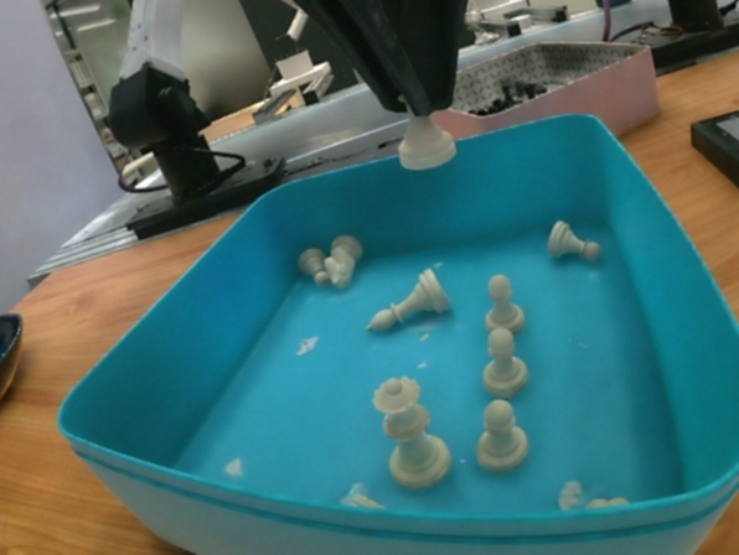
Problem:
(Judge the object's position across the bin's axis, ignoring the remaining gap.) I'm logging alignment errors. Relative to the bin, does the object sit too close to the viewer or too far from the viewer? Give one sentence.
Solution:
It sits too far from the viewer.
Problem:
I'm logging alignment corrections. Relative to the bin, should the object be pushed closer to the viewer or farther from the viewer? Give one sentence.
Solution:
It should be pushed closer to the viewer.
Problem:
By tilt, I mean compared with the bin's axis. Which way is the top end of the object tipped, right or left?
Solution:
It's tipped right.
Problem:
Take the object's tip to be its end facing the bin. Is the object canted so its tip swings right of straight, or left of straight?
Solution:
Left
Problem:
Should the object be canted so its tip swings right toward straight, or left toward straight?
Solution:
Right
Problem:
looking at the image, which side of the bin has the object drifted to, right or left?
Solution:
right
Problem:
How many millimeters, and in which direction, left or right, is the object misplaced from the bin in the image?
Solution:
24.5 mm, right
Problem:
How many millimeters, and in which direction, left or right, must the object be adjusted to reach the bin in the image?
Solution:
24.5 mm, left
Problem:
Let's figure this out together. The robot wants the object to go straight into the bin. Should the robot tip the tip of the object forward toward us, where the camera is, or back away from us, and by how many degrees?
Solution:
Forward toward us, 2 degrees.
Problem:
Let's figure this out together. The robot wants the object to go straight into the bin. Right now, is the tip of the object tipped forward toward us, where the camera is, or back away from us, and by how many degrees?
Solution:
Back away from us, 2 degrees.
